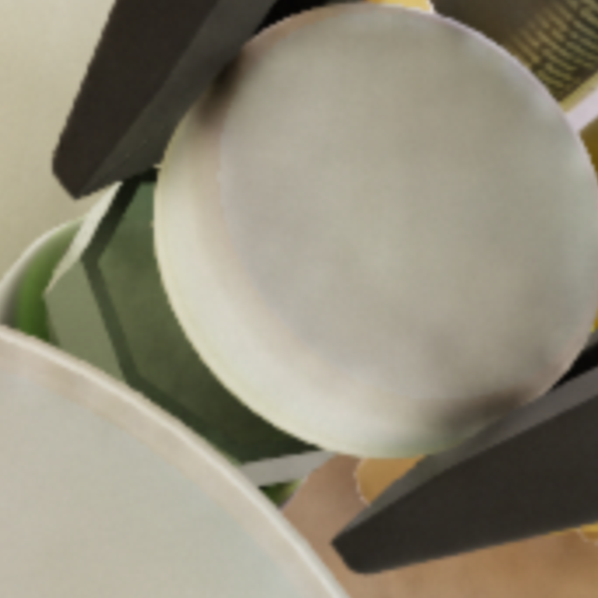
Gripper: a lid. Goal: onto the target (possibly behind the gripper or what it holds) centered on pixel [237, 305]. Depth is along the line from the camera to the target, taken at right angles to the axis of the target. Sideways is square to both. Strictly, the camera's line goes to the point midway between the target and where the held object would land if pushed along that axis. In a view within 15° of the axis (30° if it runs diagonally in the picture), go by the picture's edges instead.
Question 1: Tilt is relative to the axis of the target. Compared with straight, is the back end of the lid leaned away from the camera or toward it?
Toward the camera
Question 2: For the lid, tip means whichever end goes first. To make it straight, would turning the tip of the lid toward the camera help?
Yes
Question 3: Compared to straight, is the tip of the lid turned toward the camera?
No
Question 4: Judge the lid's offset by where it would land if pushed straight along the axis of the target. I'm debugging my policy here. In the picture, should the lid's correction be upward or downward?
Upward
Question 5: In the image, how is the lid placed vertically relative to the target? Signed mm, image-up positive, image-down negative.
-2.8 mm
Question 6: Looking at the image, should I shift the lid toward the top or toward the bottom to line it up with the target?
Shift it toward the top of the image.
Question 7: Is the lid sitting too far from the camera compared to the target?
Yes
